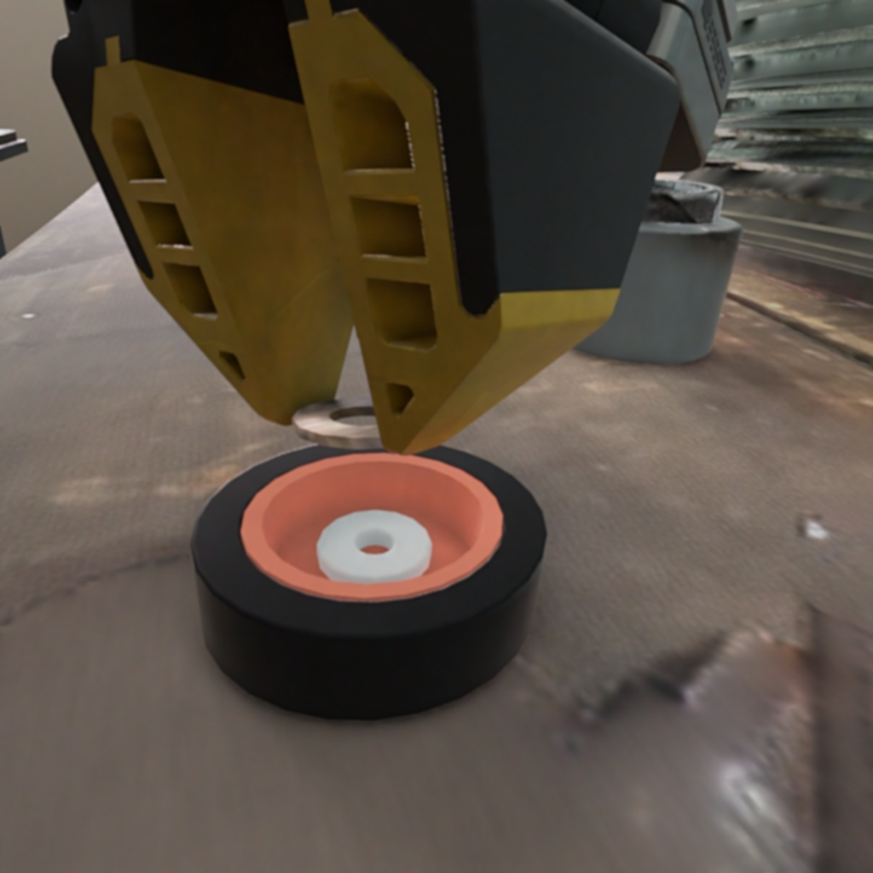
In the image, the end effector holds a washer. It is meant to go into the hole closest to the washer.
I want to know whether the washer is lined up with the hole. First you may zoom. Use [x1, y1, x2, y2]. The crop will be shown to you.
[130, 310, 530, 710]
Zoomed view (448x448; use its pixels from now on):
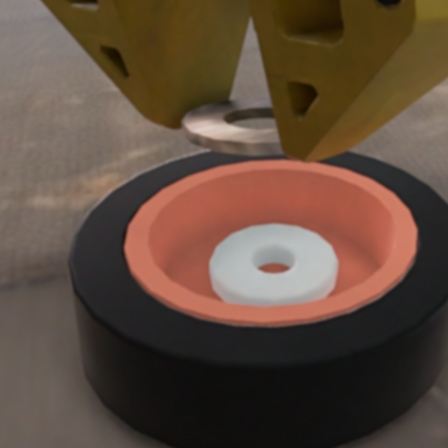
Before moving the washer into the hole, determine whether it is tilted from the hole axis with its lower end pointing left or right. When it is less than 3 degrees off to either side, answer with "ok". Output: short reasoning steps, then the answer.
Lower end at [263, 129]
10 mm back along its center line: [262, 70]
If it were straight, that would be at [264, 74]
The difference has a component of 1.7 px left
At about 6.23 px/mm, that's 1.7 / 6.23 = 0.3 mm
Its top leans asin(0.3 / 10) = 2° that way, so its lower end points right
Answer: ok
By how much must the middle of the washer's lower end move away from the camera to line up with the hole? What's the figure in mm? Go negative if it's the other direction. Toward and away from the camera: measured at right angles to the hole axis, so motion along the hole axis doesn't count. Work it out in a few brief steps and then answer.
Lower end at [263, 129], hole at [274, 227]
Gap along the axis ≈ 21.4 mm
Pushed straight in, it lands at [262, 235]
Its miss has a component of 8.6 px towards the camera
Scale that way ≈ 3.17 px/mm
Offset = 8.6 / 3.17 = 2.7 mm
Answer: 2.7
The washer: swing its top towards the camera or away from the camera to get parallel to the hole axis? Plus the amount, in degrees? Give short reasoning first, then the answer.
If it were straight, the washer would be seen about 63° from end-on
It's seen about 73° from end-on
Its top leans 73 - 63 = 10° away from the camera, so its lower end points towards the camera
Answer: 10 degrees towards
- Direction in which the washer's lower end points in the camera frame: [-0.02, 0.95, 0.31]
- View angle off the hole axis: 56 degrees
